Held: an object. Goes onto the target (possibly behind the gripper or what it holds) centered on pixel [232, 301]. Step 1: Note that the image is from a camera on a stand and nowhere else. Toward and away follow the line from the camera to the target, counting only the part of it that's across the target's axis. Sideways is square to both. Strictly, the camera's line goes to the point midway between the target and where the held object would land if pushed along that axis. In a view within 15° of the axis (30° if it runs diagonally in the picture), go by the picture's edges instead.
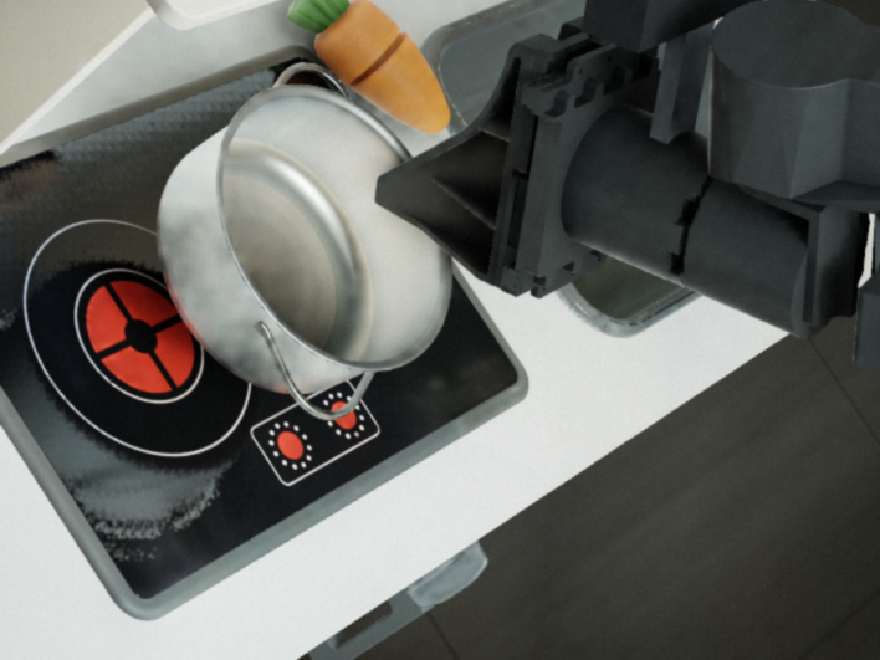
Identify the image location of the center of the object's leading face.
(256, 271)
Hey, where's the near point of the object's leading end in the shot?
(187, 328)
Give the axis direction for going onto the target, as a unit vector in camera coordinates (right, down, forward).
[-0.62, 0.47, 0.64]
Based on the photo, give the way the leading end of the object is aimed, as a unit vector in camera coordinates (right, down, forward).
[-0.68, 0.34, 0.65]
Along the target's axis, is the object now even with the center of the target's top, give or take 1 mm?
No
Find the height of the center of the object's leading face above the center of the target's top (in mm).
38.3
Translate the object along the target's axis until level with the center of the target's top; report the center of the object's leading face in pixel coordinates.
(204, 315)
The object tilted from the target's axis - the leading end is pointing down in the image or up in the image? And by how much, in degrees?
8° up
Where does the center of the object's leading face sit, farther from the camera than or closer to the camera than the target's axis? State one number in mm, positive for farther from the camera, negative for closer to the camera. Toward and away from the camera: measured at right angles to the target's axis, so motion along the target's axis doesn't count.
-17.9
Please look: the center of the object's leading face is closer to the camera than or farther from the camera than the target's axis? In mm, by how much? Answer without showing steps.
17.9 mm closer
